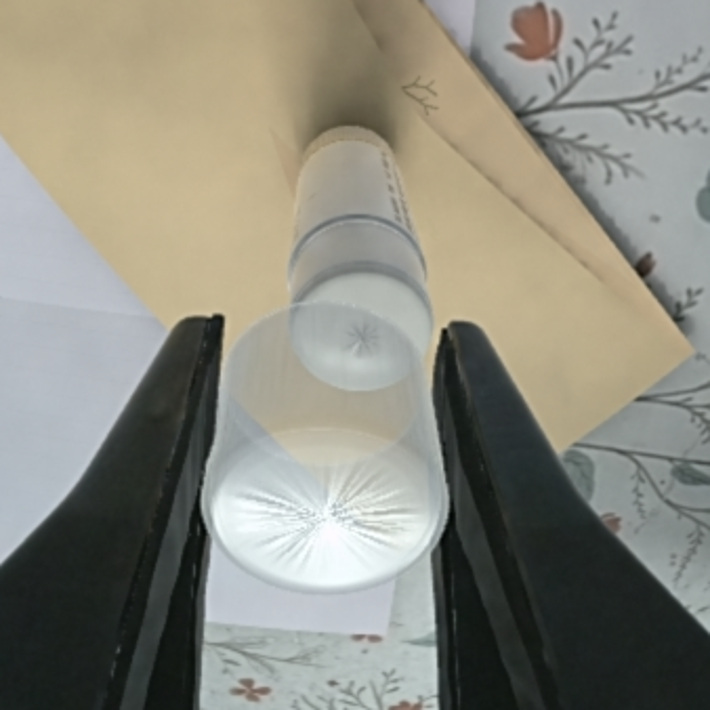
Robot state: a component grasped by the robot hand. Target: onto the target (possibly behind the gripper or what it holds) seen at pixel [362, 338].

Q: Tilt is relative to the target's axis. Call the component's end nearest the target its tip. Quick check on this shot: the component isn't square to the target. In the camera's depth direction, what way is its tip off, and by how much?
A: Toward the camera, 2°
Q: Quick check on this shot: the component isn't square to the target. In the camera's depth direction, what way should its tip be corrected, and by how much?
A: Away from the camera, 2°
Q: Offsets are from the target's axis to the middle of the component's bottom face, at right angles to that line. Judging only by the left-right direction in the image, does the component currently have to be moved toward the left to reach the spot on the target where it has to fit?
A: No
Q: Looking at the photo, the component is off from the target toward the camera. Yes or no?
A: Yes
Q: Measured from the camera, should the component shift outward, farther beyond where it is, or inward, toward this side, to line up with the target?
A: Outward
